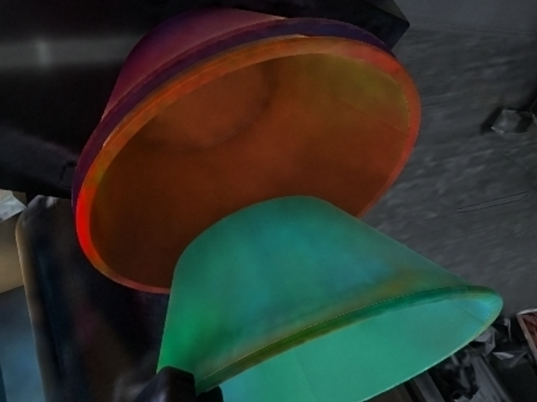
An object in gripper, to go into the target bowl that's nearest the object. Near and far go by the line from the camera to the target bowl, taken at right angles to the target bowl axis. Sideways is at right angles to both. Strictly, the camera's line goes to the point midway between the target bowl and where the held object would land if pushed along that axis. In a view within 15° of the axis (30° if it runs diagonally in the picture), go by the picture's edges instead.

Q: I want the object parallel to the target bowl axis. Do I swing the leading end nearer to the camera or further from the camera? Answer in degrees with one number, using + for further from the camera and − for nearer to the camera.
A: 4

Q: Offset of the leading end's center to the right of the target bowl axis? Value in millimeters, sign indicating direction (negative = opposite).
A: -7.6

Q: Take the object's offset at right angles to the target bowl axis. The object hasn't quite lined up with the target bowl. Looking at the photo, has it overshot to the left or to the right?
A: It has overshot to the left.

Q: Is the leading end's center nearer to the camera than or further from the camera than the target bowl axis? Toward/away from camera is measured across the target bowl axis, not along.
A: Further

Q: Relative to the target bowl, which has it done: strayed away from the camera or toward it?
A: away
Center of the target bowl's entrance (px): (252, 195)
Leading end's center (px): (253, 246)
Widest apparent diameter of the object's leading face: 170 px
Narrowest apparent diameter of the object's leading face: 75 px
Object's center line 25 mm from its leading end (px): (280, 304)
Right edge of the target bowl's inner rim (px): (408, 119)
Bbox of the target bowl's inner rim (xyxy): [91, 54, 407, 287]
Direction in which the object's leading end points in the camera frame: [-0.30, -0.80, 0.52]
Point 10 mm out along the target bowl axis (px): (264, 217)
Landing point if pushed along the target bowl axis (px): (249, 237)
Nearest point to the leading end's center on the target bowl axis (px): (257, 204)
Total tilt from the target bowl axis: 4°
